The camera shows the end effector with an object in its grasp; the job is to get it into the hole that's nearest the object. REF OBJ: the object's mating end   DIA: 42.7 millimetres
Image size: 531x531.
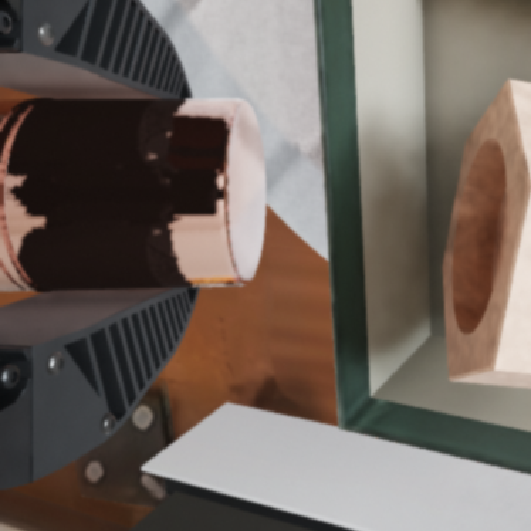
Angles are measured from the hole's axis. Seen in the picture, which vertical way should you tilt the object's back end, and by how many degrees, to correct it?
Up, 9°
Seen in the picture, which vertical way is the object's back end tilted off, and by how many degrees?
Down, 9°
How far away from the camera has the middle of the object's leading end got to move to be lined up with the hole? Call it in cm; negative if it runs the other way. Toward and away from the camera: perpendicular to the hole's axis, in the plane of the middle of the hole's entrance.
-0.77
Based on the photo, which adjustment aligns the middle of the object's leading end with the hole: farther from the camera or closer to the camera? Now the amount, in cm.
closer, 0.77 cm
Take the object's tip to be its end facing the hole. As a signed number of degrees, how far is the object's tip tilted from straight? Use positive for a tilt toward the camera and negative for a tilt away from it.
+8°
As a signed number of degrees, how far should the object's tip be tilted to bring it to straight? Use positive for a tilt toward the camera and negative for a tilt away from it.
-8°
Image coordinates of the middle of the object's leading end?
(249, 192)
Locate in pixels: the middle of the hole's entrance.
(476, 234)
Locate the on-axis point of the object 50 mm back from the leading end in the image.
(22, 195)
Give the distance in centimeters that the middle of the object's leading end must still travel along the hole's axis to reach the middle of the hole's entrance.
5.27 cm
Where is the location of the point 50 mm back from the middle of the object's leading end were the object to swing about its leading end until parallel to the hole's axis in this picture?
(11, 158)
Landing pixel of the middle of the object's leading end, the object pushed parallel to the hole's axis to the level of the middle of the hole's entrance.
(470, 223)
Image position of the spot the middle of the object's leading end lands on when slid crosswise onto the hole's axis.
(244, 202)
